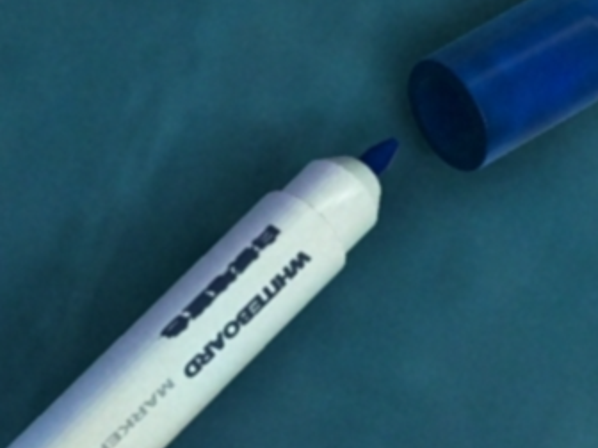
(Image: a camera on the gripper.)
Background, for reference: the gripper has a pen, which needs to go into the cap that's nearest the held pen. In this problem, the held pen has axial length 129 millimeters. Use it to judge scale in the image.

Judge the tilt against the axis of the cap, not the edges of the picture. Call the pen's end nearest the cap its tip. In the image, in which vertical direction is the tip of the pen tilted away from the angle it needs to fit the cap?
Up

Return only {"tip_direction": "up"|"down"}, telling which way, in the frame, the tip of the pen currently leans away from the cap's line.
{"tip_direction": "up"}

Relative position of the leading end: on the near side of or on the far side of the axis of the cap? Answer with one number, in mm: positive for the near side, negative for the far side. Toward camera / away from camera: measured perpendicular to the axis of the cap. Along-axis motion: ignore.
5.0

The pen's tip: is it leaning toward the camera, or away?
away

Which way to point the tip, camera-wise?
Toward the camera.

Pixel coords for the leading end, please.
(393, 142)

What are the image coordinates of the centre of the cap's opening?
(444, 117)

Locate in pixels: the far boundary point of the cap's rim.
(425, 128)

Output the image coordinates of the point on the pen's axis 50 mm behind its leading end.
(164, 369)

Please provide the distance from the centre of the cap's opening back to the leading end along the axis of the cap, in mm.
11.4 mm

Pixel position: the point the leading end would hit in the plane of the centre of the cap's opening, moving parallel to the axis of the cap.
(457, 105)

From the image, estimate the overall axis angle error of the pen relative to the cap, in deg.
15.5°
